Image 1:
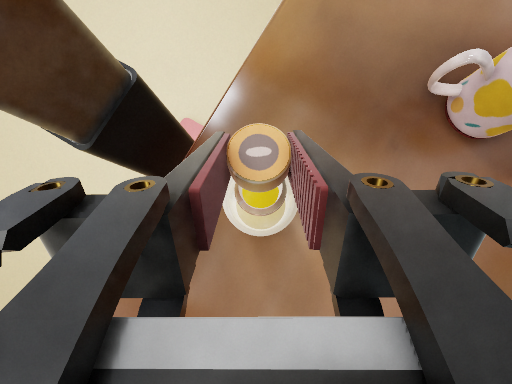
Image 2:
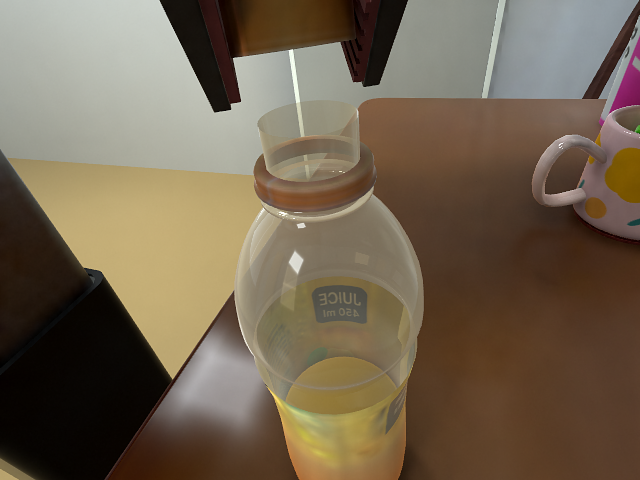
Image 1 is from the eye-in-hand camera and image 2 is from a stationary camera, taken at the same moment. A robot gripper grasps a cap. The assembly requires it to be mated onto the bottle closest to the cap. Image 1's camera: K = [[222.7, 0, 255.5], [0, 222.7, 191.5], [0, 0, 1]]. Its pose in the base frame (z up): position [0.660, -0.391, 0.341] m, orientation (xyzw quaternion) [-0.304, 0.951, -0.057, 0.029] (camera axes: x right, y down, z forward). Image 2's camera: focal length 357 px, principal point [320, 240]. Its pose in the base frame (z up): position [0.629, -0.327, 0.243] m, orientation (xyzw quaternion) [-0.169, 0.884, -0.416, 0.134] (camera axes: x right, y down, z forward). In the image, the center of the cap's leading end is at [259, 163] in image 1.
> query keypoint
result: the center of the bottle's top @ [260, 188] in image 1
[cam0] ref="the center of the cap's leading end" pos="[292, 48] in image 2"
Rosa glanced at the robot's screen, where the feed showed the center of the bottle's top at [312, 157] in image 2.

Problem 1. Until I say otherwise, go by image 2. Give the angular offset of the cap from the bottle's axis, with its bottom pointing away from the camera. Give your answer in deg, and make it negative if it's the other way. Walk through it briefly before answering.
If it were straight, the cap would be seen about 80° from end-on
It's seen about 89° from end-on
Its top leans 89 - 80 = 9° away from the camera, so its bottom points towards the camera
Final answer: -9
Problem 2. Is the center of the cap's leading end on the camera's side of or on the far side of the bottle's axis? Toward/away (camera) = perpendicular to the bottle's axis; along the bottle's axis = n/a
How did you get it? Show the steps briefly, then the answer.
Bottom at [292, 48], bottle at [312, 157]
Gap along the axis ≈ 25.6 mm
Pushed straight on, it lands at [304, 144]
Its miss has a component of 14.6 px away from the camera
Scale that way ≈ 1.47 px/mm
Offset = 14.6 / 1.47 = 9.9 mm
Final answer: far side
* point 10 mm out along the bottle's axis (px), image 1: [260, 186]
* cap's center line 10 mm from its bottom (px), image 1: [258, 155]
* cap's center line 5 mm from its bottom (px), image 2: [288, 25]
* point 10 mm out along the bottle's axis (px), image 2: [308, 122]
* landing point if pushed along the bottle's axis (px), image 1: [259, 173]
